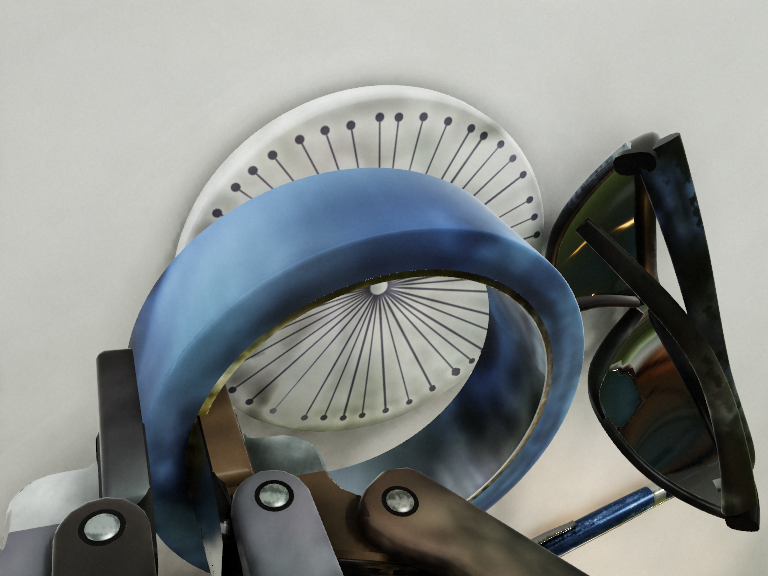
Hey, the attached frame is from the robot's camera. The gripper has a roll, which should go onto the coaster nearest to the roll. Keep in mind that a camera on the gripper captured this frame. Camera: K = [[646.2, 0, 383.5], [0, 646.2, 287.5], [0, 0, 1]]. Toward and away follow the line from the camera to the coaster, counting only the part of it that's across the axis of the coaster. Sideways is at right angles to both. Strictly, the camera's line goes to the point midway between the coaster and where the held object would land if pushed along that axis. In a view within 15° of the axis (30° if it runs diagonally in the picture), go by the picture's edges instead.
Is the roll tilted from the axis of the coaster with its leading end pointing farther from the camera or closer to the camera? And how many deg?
1.3 degrees closer
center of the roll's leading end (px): (345, 358)
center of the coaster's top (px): (377, 287)
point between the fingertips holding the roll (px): (156, 382)
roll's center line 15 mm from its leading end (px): (368, 402)
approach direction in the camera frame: [-0.37, -0.52, 0.77]
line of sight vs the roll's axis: 44.4 degrees
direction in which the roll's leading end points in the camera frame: [-0.37, -0.54, 0.76]
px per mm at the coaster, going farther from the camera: 2.9
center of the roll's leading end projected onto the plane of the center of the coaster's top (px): (317, 304)
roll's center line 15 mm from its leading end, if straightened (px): (368, 401)
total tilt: 1.3 degrees
